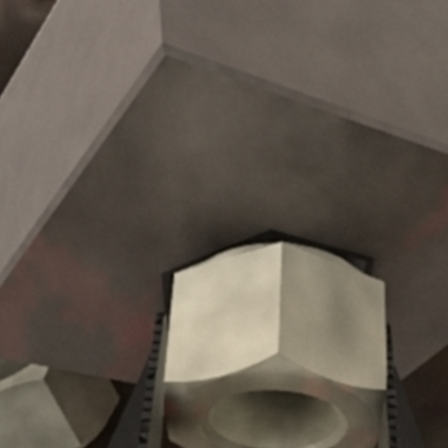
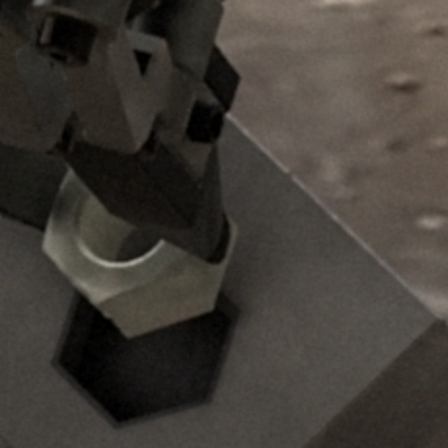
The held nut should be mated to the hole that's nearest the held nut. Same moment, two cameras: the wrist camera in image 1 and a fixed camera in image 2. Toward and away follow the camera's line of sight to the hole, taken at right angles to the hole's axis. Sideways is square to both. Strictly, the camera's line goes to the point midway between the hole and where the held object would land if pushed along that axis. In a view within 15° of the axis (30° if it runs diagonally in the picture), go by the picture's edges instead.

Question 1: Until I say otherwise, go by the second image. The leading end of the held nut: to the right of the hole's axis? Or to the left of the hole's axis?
right
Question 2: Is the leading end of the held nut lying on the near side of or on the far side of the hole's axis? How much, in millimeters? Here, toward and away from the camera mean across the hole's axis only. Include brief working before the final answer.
The second image: leading end at (159, 260), hole at (145, 337)
The first image: leading end at (278, 298), hole at (267, 298)
Let g be the gap along the axis, d the offset away from the second image's camera, and s the offset to the right in the second image
s ≈ 6.5 mm
In the second image it looks 7.3 mm out along the axis: 0.39 g + 0.92 d - 0.01 s = 7.3
In the first image it looks 0.1 mm out along the axis: 0.84 g - 0.4 d - 0.36 s = 0.1
Solving: g = 5.6 mm, d = 5.6 mm
So: 5.6 mm to the far side
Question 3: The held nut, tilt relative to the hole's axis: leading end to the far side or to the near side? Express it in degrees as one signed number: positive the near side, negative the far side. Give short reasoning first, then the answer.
Leading end at (159, 260)
10 mm back along its center line: (133, 229)
If it were straight, that would be at (143, 233)
The difference has a component of 8.0 px to the far side
At about 7.31 px/mm, that's 8.0 / 7.31 = 1.1 mm
Its rear end leans asin(1.1 / 10) = 6° that way, so its leading end points to the near side
So: 6
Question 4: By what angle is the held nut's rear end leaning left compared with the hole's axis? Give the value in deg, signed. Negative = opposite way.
5
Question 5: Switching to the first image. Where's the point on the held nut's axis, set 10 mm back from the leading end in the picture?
(275, 387)
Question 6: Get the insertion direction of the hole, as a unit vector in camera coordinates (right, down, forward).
[-0.12, -0.82, 0.55]
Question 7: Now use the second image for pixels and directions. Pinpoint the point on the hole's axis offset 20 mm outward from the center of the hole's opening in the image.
(112, 283)
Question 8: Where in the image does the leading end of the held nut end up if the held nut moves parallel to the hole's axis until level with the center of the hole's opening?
(168, 275)
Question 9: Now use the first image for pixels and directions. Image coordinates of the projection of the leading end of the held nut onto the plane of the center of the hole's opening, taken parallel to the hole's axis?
(272, 252)
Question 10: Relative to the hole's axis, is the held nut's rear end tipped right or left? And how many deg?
8 degrees left
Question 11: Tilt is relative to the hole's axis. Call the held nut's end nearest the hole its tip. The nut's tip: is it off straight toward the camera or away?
Away, by 2°.
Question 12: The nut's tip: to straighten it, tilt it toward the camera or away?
Toward, by 2°.
